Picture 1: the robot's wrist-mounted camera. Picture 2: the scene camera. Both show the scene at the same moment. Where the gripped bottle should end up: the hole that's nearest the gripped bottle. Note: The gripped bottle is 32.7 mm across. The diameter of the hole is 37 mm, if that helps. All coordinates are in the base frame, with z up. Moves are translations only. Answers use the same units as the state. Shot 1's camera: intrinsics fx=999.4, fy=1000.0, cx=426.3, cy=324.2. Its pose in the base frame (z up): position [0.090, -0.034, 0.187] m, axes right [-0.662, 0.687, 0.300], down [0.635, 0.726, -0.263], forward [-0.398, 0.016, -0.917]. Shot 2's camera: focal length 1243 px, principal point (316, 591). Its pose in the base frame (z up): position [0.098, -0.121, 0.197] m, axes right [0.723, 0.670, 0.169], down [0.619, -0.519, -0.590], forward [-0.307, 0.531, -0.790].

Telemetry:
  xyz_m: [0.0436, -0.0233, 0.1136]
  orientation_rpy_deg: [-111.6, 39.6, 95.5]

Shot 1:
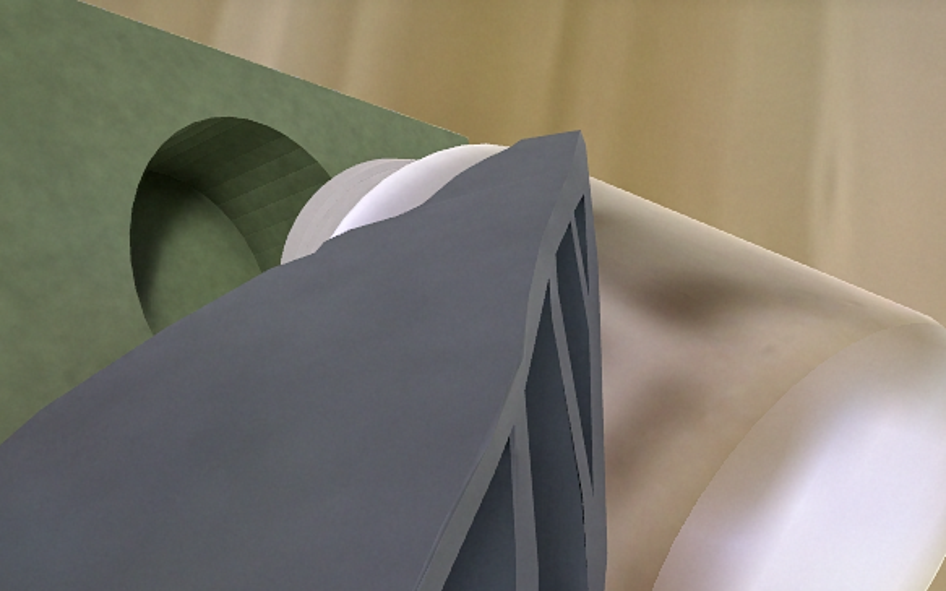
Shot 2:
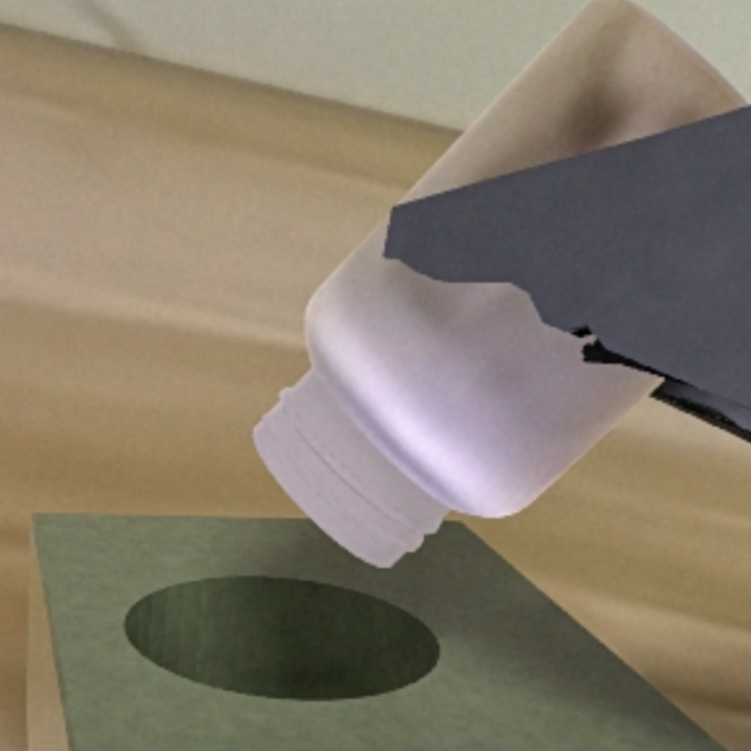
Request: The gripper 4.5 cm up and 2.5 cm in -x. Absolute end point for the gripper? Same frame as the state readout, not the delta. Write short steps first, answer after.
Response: Now at [0.0436, -0.0233, 0.1136]
Move by [-0.0250, 0.0000, 0.0450]
x: 0.0436 - 0.0250 = 0.0186
y: -0.0233 + 0.0000 = -0.0233
z: 0.1136 + 0.0450 = 0.1586
Answer: [0.0186, -0.0233, 0.1586]
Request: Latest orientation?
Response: [-111.6, 39.6, 95.5]
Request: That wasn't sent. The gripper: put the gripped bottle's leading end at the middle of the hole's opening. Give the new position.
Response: [0.0480, -0.0316, 0.0994]
